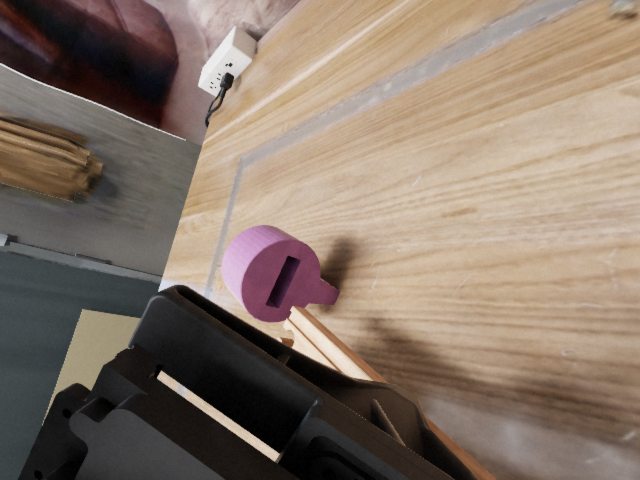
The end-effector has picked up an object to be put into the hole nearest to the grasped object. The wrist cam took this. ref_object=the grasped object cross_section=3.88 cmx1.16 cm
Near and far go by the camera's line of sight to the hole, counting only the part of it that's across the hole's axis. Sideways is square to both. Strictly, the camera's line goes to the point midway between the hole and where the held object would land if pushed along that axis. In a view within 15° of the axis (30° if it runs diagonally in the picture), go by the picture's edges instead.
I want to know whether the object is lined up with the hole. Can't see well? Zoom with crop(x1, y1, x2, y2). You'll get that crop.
crop(200, 220, 400, 420)
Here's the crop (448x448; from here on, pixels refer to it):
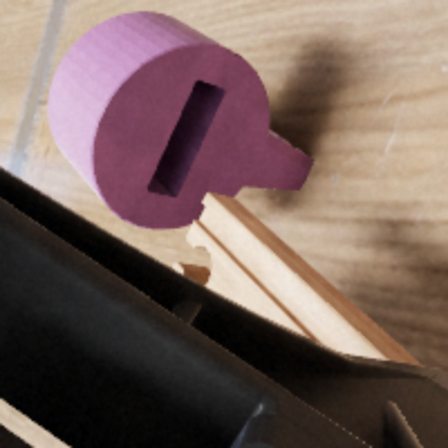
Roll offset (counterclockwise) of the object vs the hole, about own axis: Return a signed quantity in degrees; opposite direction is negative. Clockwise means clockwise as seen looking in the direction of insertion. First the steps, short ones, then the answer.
Across its leading end, its midline runs from [167, 307] to [220, 193]
Matched to the hole, that would run from [167, 307] to [221, 193]
So it's rolled about 1° counterclockwise
Final answer: +1
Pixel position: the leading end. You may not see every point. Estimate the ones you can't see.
[194, 250]
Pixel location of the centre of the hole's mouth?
[186, 139]
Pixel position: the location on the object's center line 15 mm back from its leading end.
[218, 277]
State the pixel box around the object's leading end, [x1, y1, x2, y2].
[152, 190, 235, 309]
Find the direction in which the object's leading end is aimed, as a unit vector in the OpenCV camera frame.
[-0.54, -0.30, 0.78]
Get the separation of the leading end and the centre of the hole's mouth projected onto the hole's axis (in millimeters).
24.8
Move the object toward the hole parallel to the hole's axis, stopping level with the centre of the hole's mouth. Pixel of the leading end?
[159, 214]
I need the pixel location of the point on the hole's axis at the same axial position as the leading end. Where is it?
[224, 170]
